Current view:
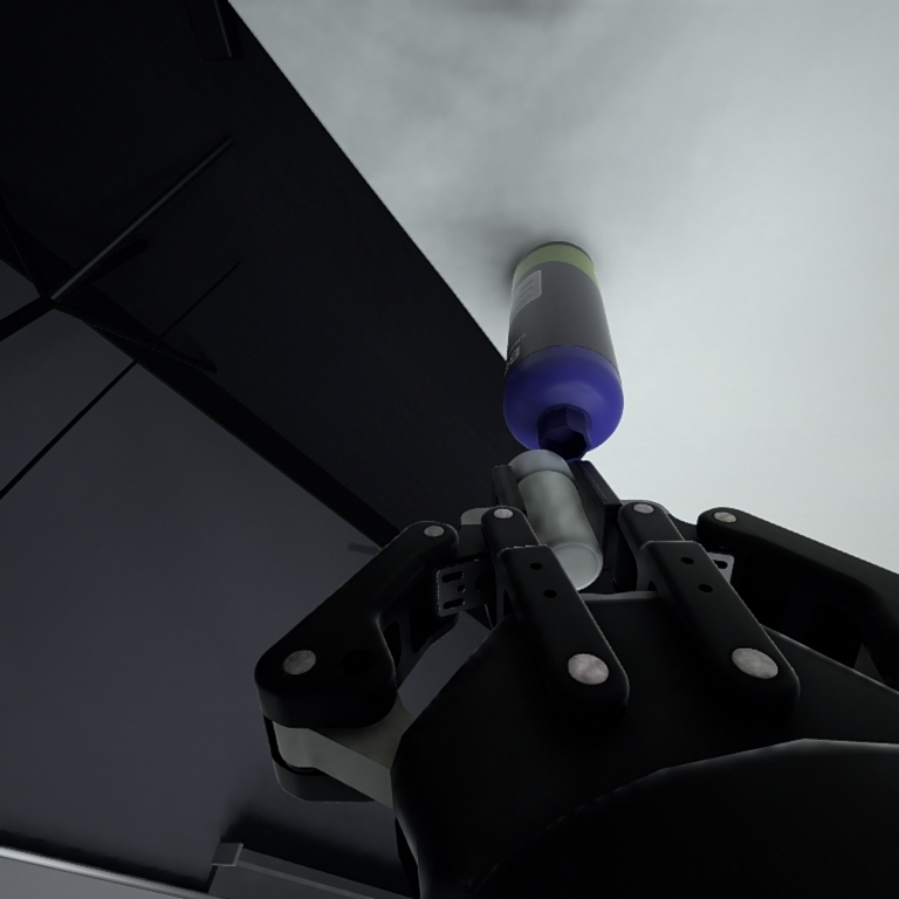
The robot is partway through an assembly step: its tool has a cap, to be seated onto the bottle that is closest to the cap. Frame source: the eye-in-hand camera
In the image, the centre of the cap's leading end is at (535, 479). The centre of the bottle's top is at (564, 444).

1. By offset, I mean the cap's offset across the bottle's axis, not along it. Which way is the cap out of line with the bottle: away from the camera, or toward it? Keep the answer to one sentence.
It is out of line away from the camera.

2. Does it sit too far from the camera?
Yes.

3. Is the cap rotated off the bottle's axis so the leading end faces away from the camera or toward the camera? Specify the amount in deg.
away, 17°

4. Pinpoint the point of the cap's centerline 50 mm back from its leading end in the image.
(568, 564)

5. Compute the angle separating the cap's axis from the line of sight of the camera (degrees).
30°

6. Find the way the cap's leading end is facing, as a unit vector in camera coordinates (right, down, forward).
[-0.02, -0.41, 0.91]

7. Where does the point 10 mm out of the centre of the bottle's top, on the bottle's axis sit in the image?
(565, 462)

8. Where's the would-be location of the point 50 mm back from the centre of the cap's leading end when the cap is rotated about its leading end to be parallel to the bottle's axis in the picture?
(536, 601)

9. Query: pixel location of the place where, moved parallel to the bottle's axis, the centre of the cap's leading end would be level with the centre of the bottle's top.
(535, 451)
